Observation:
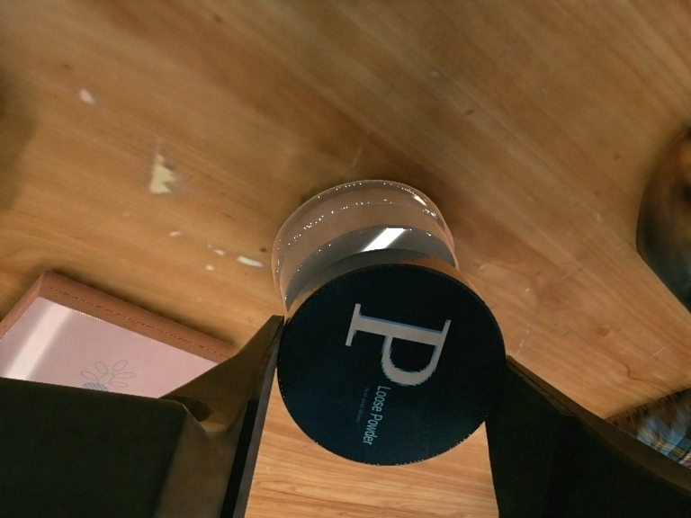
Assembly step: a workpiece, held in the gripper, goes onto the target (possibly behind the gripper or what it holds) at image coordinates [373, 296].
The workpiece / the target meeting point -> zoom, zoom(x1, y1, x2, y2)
zoom(260, 160, 570, 470)
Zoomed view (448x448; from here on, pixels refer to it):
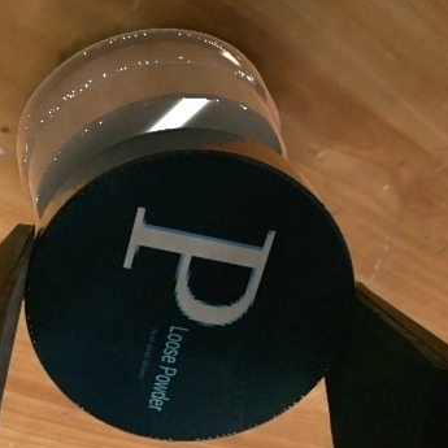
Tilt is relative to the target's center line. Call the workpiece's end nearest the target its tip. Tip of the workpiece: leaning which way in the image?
Right
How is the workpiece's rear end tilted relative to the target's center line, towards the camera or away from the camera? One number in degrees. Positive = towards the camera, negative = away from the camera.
27
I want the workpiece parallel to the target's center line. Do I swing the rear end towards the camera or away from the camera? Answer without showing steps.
away
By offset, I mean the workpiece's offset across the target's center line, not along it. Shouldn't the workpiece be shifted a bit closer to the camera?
Yes
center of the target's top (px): x=164, y=196
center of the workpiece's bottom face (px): x=183, y=272
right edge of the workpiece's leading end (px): x=333, y=230
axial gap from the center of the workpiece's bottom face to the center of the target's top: 16.9 mm
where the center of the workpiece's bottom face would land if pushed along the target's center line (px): x=164, y=211
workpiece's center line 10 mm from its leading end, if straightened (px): x=196, y=312
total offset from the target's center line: 5.3 mm
